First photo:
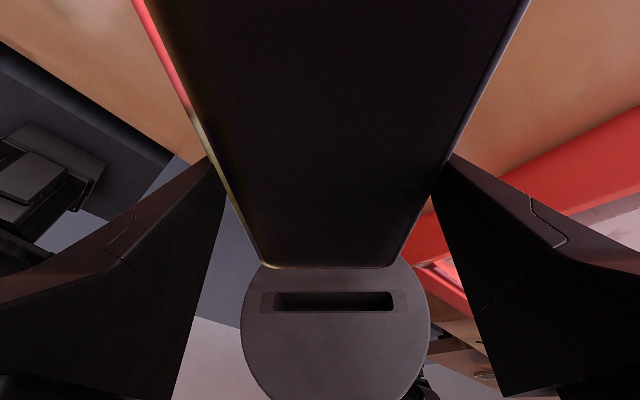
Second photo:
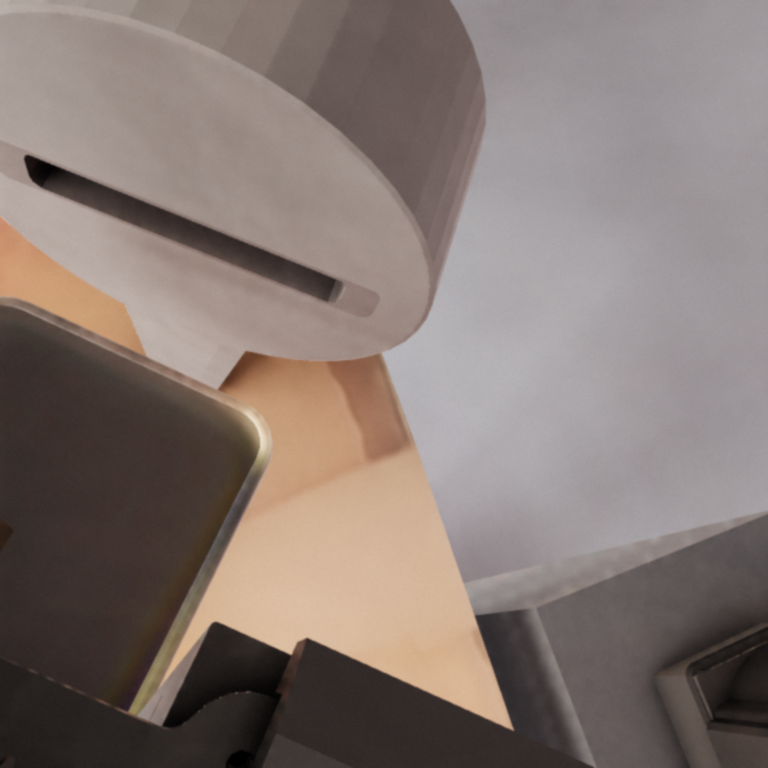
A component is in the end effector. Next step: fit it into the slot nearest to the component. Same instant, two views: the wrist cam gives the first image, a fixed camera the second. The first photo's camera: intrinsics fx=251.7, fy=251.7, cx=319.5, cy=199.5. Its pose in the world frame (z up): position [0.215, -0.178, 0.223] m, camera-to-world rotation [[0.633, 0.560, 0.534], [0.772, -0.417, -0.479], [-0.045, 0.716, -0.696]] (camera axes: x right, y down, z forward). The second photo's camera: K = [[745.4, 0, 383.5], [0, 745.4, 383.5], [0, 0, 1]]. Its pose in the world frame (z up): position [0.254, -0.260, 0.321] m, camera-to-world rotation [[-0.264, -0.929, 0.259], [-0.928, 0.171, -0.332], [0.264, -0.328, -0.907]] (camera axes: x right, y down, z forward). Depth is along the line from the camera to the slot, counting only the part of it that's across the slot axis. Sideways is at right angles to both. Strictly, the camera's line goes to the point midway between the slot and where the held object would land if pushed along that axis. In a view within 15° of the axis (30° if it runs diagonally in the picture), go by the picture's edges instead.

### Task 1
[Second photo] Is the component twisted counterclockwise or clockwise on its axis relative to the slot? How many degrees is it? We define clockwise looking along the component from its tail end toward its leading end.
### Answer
Counterclockwise, 1°

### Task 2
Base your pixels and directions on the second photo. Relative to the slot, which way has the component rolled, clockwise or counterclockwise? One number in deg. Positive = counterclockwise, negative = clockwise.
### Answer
1

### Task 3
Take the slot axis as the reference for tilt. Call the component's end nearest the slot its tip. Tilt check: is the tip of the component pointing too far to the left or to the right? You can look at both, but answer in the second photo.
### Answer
right

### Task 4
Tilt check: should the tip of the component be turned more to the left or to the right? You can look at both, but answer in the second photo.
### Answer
left

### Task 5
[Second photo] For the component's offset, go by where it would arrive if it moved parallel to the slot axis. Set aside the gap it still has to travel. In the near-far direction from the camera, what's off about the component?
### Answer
It's too far from the camera.

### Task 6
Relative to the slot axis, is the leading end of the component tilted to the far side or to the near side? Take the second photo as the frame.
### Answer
Far side

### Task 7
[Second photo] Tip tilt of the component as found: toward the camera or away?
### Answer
As found, the tip is tilted 5° away from the camera.
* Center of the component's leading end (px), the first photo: (327, 262)
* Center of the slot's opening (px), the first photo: (331, 301)
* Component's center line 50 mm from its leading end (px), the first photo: (327, 217)
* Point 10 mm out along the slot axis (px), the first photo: (330, 295)
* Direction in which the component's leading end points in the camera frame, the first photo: [0.02, 0.61, 0.79]
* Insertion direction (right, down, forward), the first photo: [0.11, 0.70, 0.71]
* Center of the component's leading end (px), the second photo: (138, 359)
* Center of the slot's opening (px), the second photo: (188, 233)
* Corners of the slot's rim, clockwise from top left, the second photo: (22, 152), (347, 283), (336, 305), (31, 183)
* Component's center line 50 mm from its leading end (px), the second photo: (19, 542)
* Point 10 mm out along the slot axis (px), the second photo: (172, 266)
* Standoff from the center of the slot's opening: 31.4 mm
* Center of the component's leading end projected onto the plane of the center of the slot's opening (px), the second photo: (188, 256)
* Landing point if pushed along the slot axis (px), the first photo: (331, 285)

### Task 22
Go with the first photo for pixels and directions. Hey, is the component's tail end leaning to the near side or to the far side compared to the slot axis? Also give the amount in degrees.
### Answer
Near side, 7°

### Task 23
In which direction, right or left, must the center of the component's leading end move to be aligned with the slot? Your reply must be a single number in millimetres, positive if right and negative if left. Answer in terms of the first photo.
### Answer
-2.0

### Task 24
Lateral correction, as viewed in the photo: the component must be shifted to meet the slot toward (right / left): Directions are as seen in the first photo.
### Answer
Left
